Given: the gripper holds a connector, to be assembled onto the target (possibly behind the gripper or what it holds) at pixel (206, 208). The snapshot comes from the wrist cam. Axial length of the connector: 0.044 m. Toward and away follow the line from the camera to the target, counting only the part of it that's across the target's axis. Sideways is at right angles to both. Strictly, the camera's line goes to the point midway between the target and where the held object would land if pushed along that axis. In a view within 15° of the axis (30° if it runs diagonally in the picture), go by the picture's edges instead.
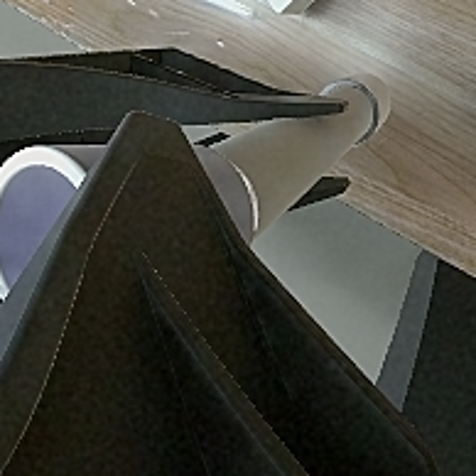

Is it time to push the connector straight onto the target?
No. Tilt the connector's tail end 11.2° toward the bottom of the picture, pivoting on its leading end. Then slide it straight on.
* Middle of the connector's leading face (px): (189, 217)
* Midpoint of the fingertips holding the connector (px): (87, 168)
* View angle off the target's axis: 32.1°
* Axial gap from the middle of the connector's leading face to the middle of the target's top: 8.3 mm
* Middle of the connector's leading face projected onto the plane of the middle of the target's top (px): (206, 206)
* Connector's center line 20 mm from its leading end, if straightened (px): (140, 246)
